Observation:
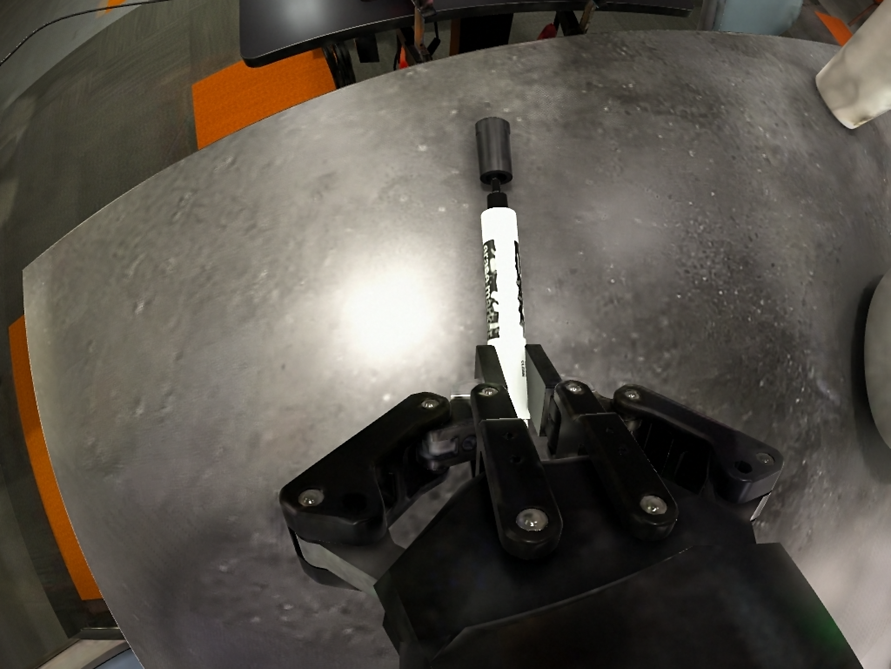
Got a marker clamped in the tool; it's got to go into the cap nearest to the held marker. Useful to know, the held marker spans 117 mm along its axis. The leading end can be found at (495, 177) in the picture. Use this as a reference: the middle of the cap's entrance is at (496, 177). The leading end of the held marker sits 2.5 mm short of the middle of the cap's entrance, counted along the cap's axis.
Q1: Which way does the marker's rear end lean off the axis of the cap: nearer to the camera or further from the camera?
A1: Nearer
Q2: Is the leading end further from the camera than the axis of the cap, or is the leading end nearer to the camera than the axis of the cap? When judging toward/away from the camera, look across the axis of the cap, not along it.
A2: Nearer
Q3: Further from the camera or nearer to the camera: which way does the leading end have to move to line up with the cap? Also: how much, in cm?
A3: Further, 0.52 cm
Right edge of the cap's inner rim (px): (507, 177)
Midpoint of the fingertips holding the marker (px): (506, 365)
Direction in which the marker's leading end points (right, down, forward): [-0.02, -0.98, 0.21]
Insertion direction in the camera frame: [-0.02, -0.99, 0.12]
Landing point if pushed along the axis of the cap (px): (494, 173)
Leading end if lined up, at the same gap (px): (496, 182)
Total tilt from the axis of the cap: 5°
